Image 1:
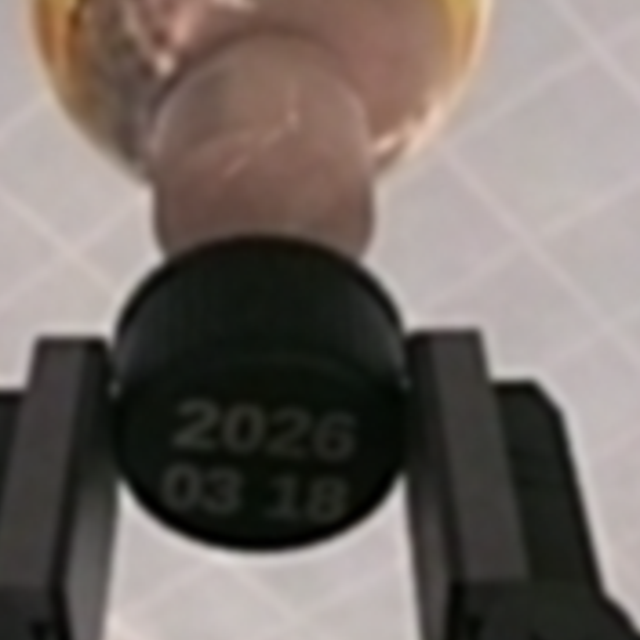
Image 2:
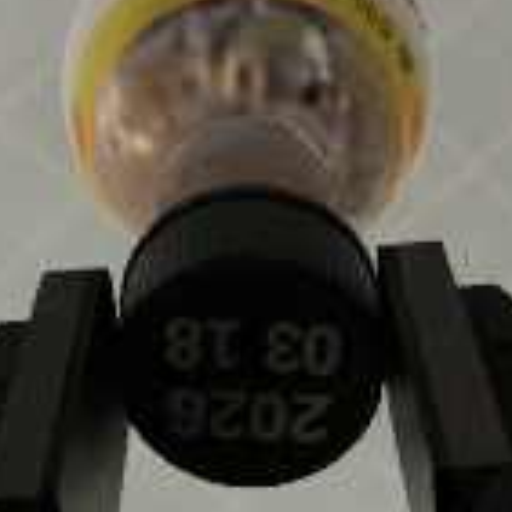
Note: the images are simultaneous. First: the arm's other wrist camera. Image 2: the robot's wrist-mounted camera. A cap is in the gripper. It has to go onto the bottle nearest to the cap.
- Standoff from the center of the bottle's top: 18.5 mm
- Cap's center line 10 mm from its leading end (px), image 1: (259, 415)
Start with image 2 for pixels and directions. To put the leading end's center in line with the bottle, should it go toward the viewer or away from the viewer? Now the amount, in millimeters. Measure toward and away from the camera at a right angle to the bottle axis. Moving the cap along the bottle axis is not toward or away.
3.2 mm away
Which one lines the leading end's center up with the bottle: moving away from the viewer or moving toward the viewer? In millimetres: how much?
3.2 mm away
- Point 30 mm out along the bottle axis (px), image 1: (266, 402)
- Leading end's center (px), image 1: (259, 350)
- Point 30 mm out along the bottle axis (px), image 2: (246, 378)
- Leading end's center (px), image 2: (249, 298)
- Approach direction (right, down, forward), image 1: [0.05, -0.60, 0.79]
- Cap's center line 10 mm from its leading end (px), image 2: (250, 346)
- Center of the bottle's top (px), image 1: (263, 221)
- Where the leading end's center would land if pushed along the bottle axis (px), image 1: (258, 244)
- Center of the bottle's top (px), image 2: (246, 249)
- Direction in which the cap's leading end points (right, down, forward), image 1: [0.06, -0.60, 0.80]
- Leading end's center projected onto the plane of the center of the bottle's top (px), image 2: (249, 227)
